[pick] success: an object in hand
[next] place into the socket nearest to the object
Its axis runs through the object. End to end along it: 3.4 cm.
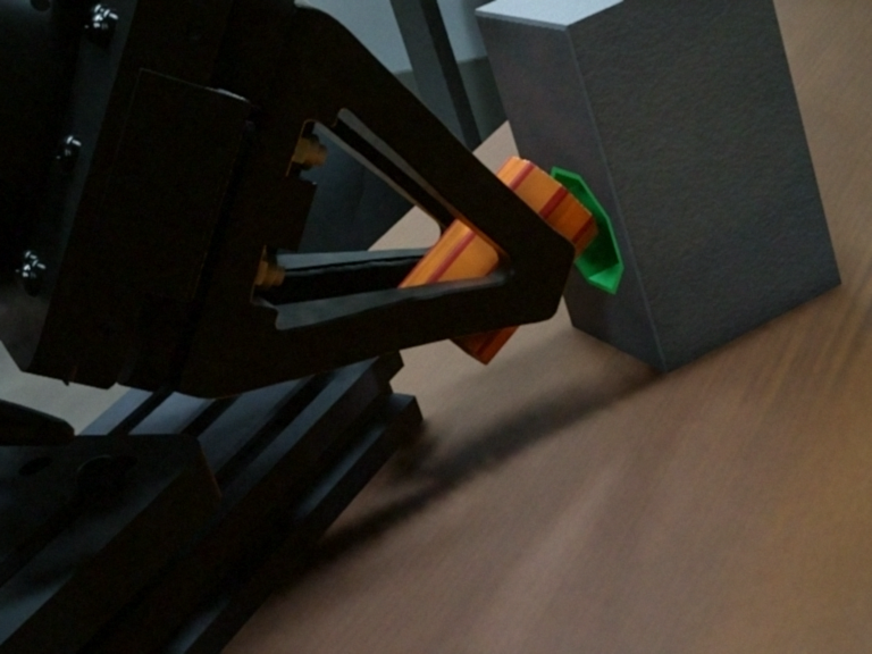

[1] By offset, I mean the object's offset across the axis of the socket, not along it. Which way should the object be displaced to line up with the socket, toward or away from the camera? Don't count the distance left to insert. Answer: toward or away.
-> away
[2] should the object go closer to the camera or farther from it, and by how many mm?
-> farther from the camera, 6.7 mm
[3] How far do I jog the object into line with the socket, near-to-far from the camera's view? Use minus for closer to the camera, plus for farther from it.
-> +6.7 mm
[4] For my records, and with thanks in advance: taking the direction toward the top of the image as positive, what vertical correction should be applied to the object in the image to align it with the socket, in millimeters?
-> -8.8 mm
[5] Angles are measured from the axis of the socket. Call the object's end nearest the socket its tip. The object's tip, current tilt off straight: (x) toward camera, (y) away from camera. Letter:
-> x
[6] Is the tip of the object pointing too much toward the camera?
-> Yes
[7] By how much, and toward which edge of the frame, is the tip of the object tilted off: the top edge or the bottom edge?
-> 24° toward the top edge
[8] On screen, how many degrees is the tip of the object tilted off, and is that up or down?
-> 24°, up
